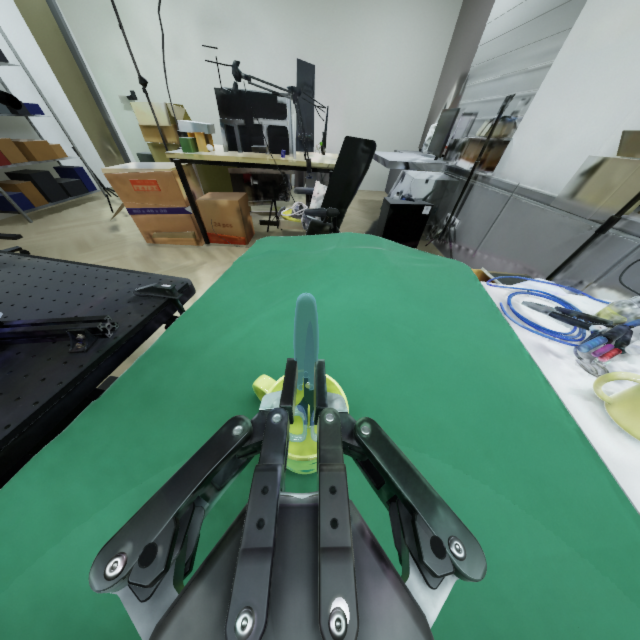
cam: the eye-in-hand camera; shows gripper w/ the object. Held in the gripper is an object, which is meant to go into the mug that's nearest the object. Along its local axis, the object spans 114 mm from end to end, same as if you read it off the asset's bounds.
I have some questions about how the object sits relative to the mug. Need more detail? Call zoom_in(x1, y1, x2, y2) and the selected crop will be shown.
zoom_in(250, 340, 410, 500)
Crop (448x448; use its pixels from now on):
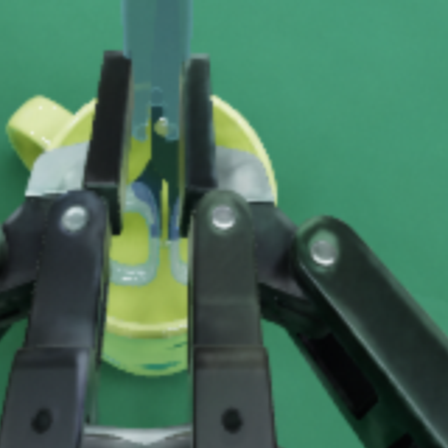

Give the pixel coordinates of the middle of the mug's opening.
(155, 188)

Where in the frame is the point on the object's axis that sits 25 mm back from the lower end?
(156, 99)

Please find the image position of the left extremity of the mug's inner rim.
(39, 194)

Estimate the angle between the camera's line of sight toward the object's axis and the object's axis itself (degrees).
21

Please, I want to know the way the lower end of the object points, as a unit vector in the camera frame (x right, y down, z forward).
[-0.06, 0.65, 0.76]

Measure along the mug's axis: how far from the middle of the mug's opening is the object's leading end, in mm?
Can't tell exactly at this size: about 22 to 44 mm. A closer look would settle it.

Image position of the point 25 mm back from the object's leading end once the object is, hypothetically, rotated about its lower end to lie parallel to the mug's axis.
(156, 93)

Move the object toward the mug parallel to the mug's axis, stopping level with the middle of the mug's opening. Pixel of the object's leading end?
(157, 165)

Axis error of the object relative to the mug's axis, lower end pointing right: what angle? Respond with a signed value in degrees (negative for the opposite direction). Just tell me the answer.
0

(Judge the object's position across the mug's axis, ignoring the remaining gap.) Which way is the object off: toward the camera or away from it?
Away from the camera, 8.1 mm.

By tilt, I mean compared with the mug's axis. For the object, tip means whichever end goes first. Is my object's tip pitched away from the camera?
Yes.

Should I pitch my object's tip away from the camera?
No.
